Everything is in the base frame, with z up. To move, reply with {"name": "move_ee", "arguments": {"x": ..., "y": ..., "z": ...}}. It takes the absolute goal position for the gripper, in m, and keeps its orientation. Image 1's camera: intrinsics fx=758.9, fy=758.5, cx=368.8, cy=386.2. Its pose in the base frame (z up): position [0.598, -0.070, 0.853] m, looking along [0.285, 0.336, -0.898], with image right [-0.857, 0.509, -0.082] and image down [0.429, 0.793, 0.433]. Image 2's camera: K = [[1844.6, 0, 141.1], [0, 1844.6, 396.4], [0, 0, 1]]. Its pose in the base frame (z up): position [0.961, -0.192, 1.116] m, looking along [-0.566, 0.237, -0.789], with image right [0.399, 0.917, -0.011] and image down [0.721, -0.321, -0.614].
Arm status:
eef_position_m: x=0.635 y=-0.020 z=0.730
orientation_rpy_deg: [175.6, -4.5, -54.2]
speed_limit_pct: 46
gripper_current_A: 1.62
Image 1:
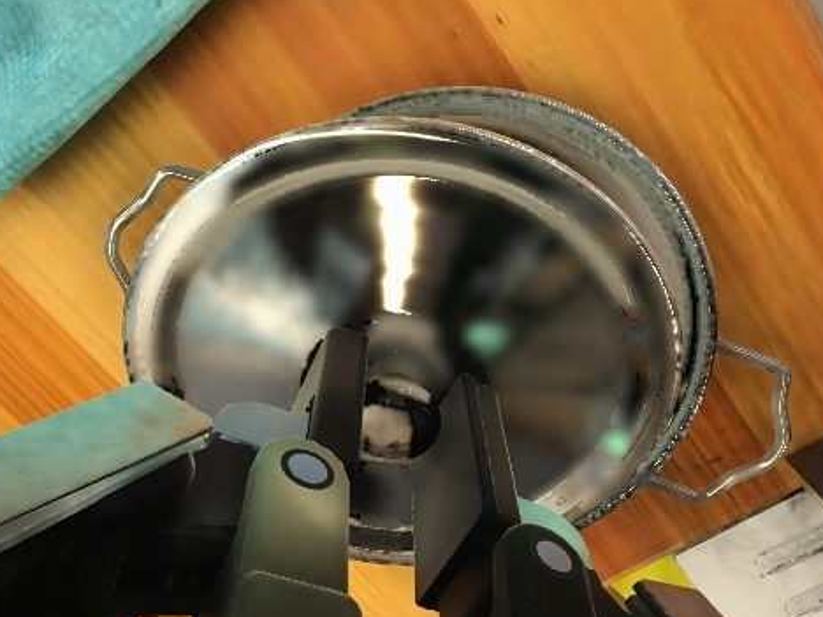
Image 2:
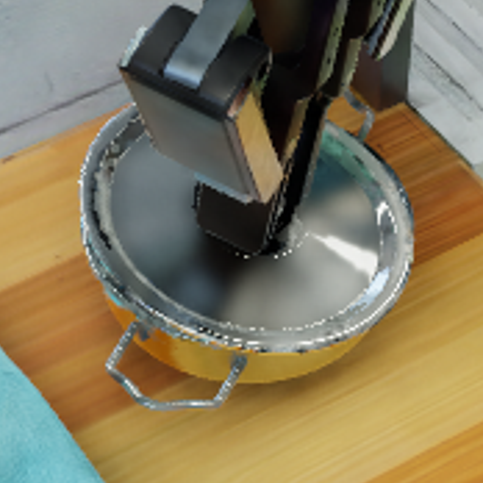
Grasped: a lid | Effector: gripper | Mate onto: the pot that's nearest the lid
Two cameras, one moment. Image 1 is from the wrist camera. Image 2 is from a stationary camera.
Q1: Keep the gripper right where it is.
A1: {"name": "move_ee", "arguments": {"x": 0.635, "y": -0.020, "z": 0.730}}
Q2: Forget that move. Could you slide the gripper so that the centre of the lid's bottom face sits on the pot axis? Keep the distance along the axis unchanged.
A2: {"name": "move_ee", "arguments": {"x": 0.625, "y": -0.014, "z": 0.730}}
